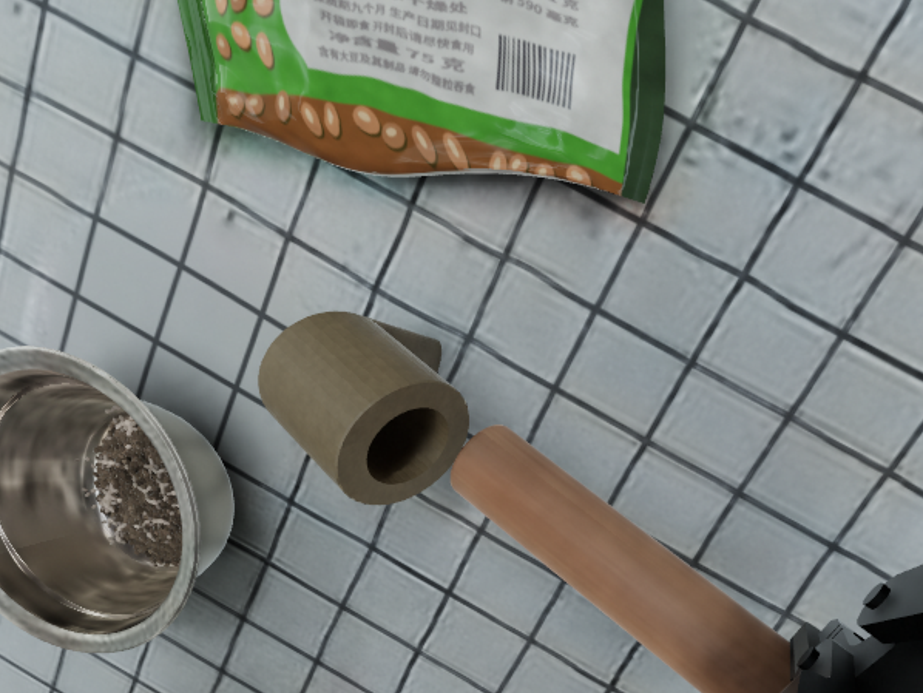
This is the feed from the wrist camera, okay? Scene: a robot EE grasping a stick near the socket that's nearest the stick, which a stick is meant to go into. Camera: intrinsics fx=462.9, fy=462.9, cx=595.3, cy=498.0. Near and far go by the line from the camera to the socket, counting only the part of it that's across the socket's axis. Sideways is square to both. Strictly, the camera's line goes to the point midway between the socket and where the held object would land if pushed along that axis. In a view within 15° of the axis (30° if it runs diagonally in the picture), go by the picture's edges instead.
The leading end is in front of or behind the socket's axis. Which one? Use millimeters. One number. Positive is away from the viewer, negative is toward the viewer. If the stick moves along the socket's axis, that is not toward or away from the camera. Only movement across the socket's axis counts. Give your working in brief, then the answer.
Leading end at (478, 456), socket at (410, 447)
Gap along the axis ≈ 17.8 mm
Pushed straight in, it lands at (443, 425)
Its miss has a component of 8.1 px away from the viewer
Scale that way ≈ 2.03 px/mm
Offset = 8.1 / 2.03 = 4.0 mm
So: 4.0

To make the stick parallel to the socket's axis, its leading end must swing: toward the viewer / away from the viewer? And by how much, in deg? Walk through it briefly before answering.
Leading end at (478, 456)
50 mm back along its center line: (599, 552)
If it were straight, that would be at (591, 555)
The difference has a component of 5.8 px away from the viewer
At about 0.89 px/mm, that's 5.8 / 0.89 = 6.5 mm
Its tail end leans asin(6.5 / 50) = 7° that way, so its leading end points toward the viewer
So: Away, 7°

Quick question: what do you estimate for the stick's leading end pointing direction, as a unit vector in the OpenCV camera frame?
[-0.78, -0.60, 0.19]

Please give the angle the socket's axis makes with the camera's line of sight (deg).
51°

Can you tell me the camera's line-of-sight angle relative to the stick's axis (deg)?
65°

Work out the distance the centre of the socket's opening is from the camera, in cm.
16.2 cm
